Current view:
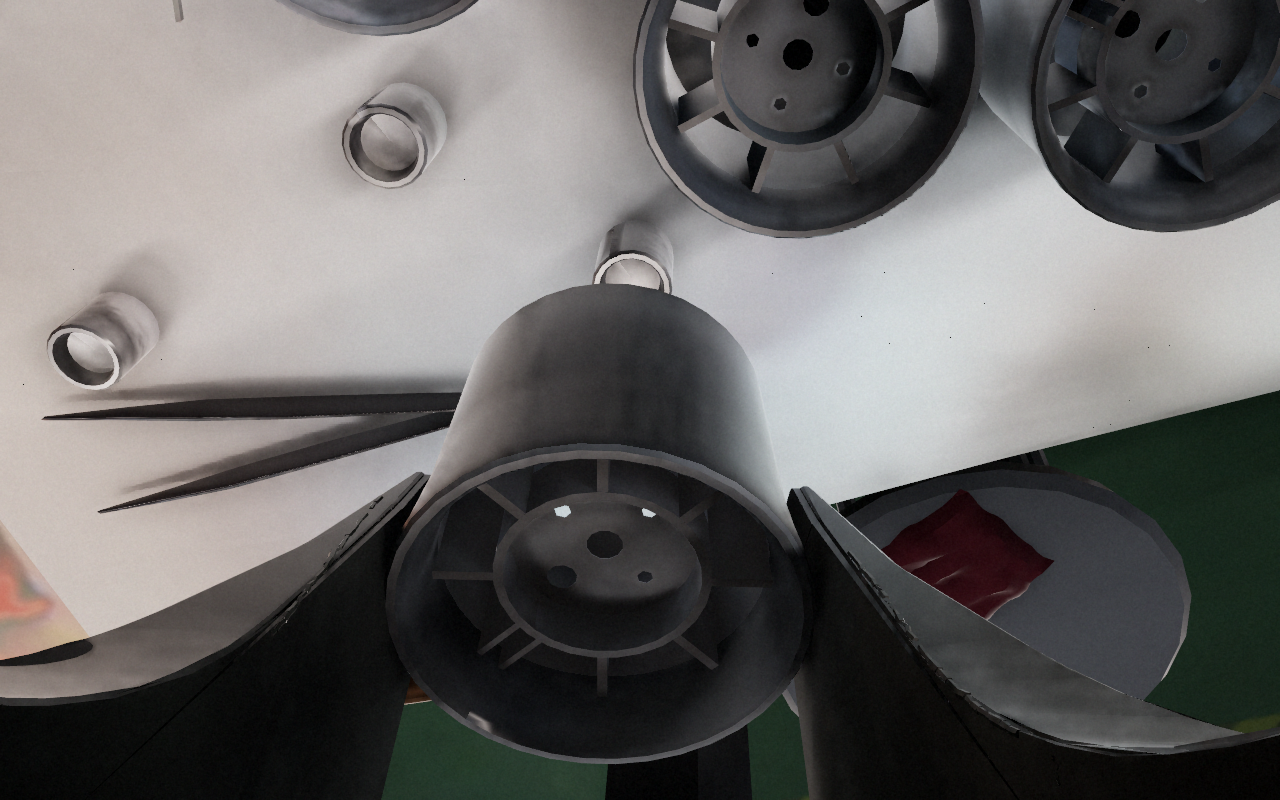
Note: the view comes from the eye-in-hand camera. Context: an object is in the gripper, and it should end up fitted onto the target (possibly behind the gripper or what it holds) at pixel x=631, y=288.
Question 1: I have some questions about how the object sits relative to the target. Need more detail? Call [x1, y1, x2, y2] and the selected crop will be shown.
[310, 100, 980, 770]
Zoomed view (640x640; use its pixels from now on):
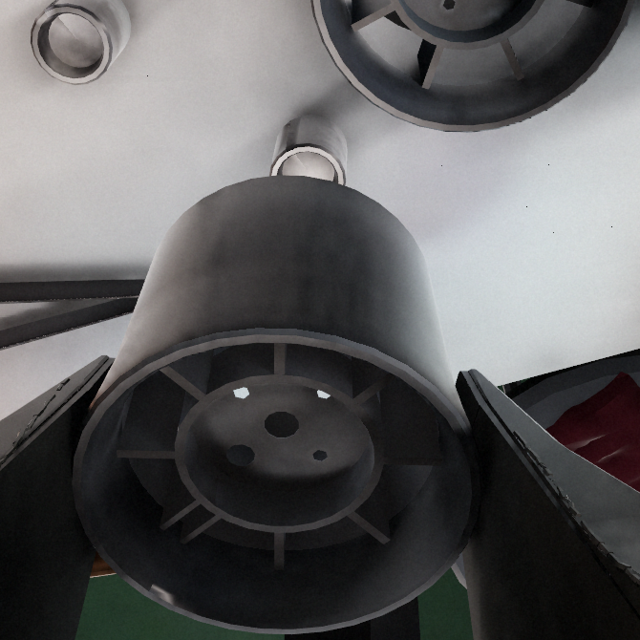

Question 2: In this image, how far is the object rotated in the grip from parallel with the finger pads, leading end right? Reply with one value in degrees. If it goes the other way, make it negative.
-1

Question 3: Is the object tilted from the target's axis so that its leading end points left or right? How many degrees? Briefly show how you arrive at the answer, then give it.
Leading end at (289, 304)
50 mm back along its center line: (276, 500)
If it were straight, that would be at (264, 497)
The difference has a component of 11.9 px right
At about 7.29 px/mm, that's 11.9 / 7.29 = 1.6 mm
Its tail end leans asin(1.6 / 50) = 2° that way, so its leading end points left
=> 2 degrees left

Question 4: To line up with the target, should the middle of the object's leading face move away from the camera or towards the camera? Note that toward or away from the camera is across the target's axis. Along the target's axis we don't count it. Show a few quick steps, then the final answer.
Leading end at (289, 304), target at (307, 180)
Gap along the axis ≈ 51.0 mm
Pushed straight on, it lands at (305, 187)
Its miss has a component of 7.5 px away from the camera
Scale that way ≈ 3.96 px/mm
Offset = 7.5 / 3.96 = 1.9 mm
=> towards
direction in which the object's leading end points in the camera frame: [0.01, -0.52, 0.85]
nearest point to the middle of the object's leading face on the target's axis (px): (292, 295)
